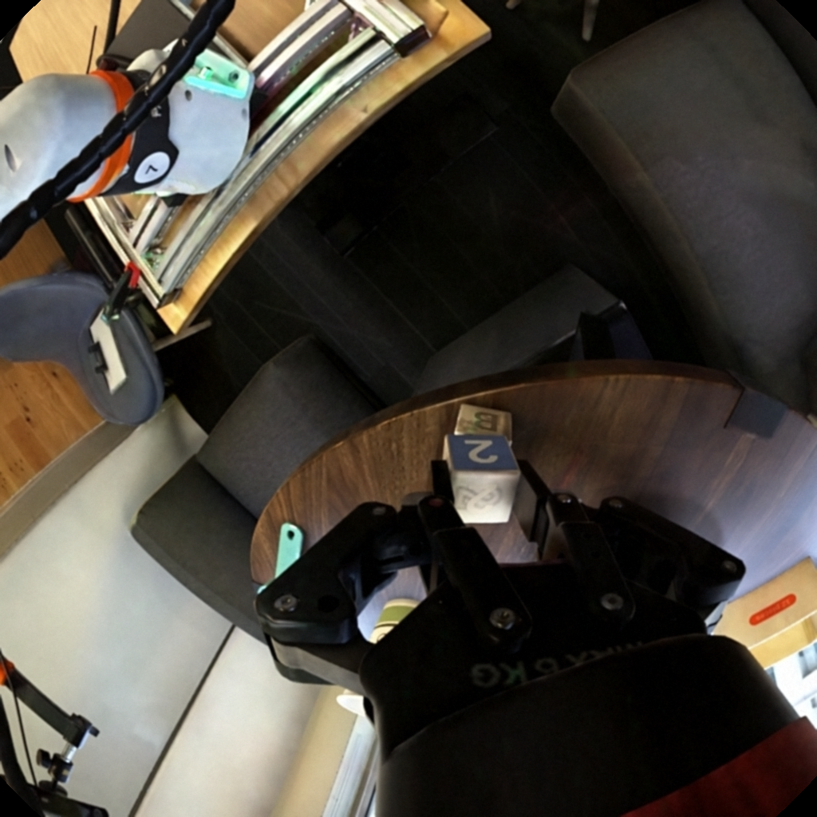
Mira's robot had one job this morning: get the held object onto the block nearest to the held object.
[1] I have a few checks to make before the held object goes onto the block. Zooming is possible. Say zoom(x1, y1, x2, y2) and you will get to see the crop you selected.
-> zoom(400, 360, 570, 530)
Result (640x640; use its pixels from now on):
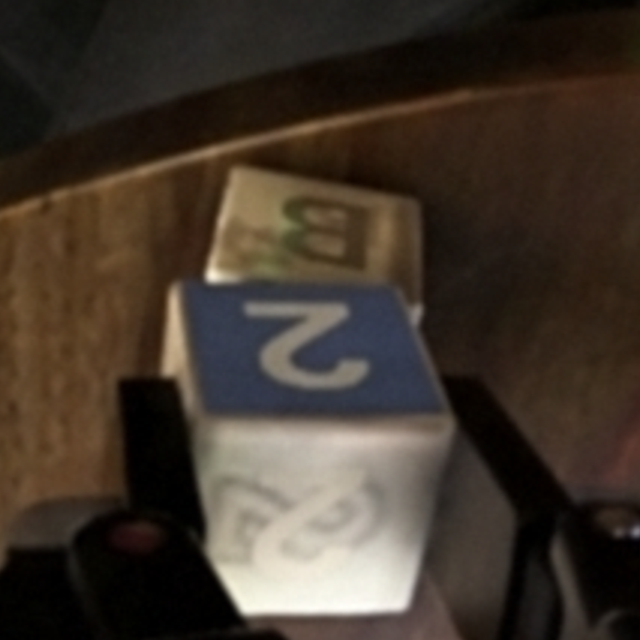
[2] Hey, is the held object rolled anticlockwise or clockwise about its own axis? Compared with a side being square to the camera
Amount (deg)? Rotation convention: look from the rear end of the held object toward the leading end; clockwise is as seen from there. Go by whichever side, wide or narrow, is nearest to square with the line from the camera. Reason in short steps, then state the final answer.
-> Across its leading end, its midline runs from (160, 373) to (382, 376)
Square to the camera, that would run from (163, 403) to (382, 346)
So it's rolled about 19° clockwise
So: Clockwise, 19°
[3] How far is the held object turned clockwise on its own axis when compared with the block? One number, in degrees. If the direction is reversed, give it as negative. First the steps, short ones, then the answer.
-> Across its leading end, its midline runs from (160, 373) to (382, 376)
Matched to the block, that would run from (160, 369) to (381, 381)
So it's rolled about 3° anticlockwise
So: -3
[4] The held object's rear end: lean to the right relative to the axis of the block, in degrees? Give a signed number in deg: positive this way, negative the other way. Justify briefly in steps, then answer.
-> Leading end at (273, 375)
20 mm back along its center line: (297, 472)
If it were straight, that would be at (257, 477)
The difference has a component of 38.4 px to the right
At about 8.38 px/mm, that's 38.4 / 8.38 = 4.6 mm
Its rear end leans asin(4.6 / 20) = 13° that way, so its leading end points to the left
So: +13
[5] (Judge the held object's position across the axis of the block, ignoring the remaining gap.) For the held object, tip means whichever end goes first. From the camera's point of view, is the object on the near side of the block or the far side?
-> The near side.
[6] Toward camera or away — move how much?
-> 9.2 mm away from the camera.
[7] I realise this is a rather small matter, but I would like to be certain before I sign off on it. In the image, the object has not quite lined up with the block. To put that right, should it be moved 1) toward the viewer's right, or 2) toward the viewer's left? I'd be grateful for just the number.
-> 1
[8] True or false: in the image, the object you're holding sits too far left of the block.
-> True
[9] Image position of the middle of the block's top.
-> (296, 372)
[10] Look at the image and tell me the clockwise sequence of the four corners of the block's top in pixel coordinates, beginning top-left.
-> (208, 267), (422, 307), (375, 468), (179, 431)
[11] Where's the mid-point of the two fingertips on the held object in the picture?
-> (291, 451)
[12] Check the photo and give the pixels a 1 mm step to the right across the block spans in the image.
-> 7.1
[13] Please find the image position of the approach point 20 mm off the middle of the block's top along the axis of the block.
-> (283, 465)
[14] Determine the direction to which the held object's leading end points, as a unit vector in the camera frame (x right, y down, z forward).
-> [0.00, -0.46, 0.89]
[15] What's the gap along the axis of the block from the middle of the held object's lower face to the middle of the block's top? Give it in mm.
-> 13.1 mm
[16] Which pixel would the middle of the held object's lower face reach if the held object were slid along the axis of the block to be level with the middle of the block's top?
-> (281, 317)
